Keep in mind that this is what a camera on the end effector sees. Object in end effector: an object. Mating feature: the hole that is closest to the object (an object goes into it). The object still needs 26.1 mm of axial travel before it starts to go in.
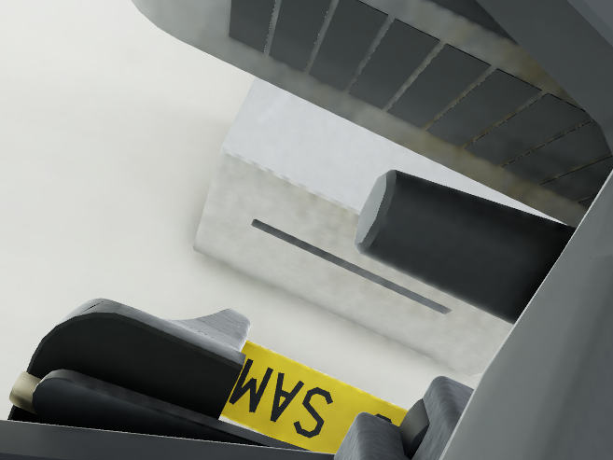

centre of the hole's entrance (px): (351, 267)
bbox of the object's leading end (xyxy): [240, 336, 445, 427]
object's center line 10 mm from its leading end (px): (324, 423)
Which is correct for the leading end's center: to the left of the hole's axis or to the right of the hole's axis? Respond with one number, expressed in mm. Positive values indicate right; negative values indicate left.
7
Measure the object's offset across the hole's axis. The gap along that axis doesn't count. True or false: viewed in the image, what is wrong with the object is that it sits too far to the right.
True
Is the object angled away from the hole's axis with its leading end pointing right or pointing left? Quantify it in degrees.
right, 2 deg
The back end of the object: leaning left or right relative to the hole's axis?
left
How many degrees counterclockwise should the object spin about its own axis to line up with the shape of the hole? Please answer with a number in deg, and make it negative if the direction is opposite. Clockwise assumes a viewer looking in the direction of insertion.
-1
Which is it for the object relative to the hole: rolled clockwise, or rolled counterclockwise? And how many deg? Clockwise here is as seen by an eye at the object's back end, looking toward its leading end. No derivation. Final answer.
counterclockwise, 1 deg
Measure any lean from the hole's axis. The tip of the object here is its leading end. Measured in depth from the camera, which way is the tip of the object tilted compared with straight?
Toward the camera
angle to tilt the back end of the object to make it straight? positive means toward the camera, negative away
+16°
